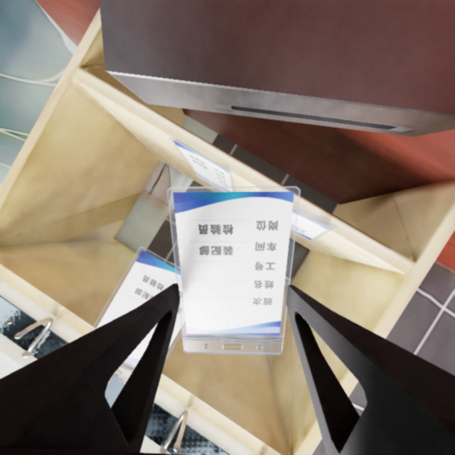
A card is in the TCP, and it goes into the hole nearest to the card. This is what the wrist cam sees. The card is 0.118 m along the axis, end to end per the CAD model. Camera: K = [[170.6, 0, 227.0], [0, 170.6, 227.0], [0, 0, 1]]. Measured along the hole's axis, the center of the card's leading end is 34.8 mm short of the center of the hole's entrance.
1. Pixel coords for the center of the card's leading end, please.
(233,186)
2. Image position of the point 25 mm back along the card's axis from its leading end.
(232,231)
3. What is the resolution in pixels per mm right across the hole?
2.3
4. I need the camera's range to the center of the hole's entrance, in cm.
10.1 cm
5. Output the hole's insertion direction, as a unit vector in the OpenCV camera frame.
[0.12, -0.94, -0.31]
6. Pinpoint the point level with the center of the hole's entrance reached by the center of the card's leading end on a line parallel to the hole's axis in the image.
(242,109)
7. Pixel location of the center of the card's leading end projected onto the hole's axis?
(295,194)
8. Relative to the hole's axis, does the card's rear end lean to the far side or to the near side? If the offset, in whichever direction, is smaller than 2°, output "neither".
neither
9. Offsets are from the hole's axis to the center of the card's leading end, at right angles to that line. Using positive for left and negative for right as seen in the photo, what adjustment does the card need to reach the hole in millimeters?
-32 mm
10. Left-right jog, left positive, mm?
-32 mm
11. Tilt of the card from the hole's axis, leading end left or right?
left
